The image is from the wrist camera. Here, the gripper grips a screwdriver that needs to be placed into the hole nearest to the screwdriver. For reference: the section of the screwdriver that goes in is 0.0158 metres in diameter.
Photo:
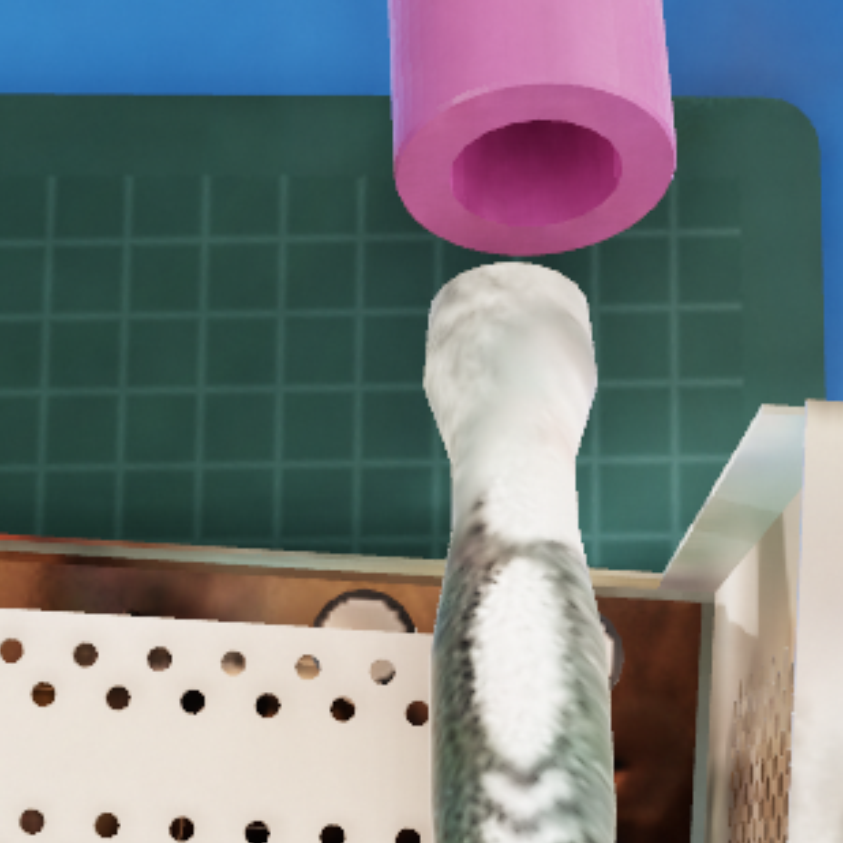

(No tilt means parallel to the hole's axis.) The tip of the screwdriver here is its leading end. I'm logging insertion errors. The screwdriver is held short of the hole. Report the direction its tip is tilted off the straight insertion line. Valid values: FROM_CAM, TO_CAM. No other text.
FROM_CAM
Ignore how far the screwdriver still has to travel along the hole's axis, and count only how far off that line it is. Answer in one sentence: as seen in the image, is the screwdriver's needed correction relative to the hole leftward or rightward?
Its needed correction is rightward.
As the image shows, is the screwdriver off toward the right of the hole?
No
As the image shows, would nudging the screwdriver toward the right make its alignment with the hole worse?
No
